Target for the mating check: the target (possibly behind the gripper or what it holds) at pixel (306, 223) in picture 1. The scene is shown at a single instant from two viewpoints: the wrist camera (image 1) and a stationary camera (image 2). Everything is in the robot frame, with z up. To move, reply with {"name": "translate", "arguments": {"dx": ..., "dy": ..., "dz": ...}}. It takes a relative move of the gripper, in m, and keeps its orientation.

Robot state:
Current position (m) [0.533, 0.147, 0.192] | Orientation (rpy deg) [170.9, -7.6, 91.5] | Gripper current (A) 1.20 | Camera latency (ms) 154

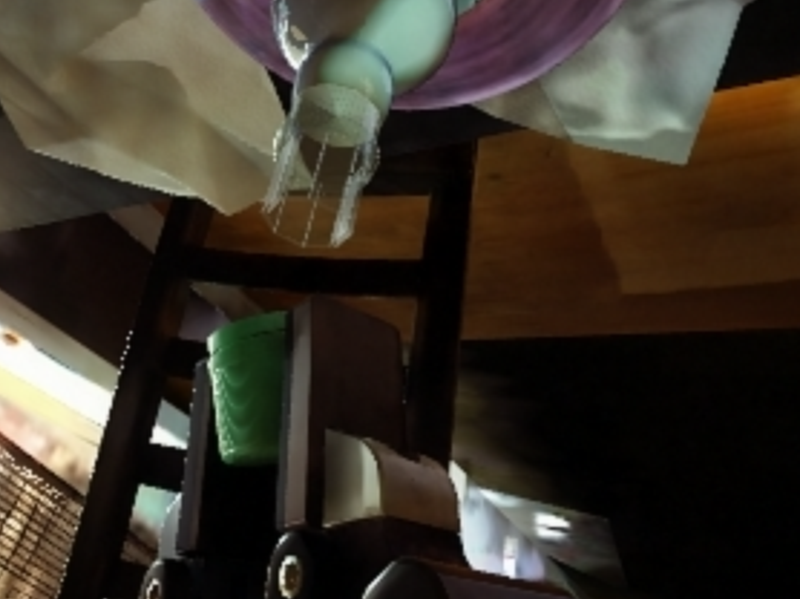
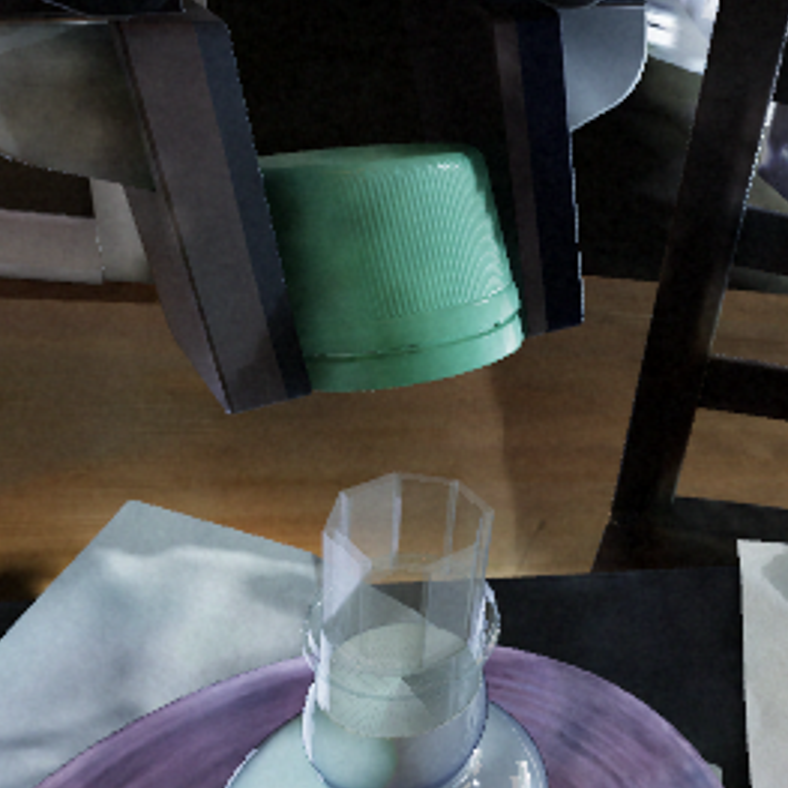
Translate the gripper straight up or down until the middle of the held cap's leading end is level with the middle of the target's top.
{"name": "translate", "arguments": {"dx": 0.000, "dy": 0.000, "dz": -0.029}}
